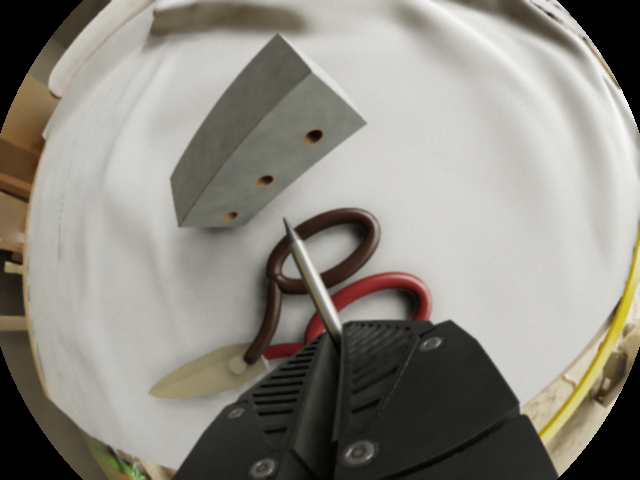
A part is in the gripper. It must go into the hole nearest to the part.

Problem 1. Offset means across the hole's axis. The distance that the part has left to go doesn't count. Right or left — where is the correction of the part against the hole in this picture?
Left
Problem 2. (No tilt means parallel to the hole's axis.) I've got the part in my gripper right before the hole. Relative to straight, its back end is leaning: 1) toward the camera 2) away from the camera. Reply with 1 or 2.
1
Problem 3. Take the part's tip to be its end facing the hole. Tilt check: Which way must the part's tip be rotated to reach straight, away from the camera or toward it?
The tip must be rotated 3.0° toward the camera.
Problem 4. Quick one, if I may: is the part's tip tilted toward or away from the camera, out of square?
Away
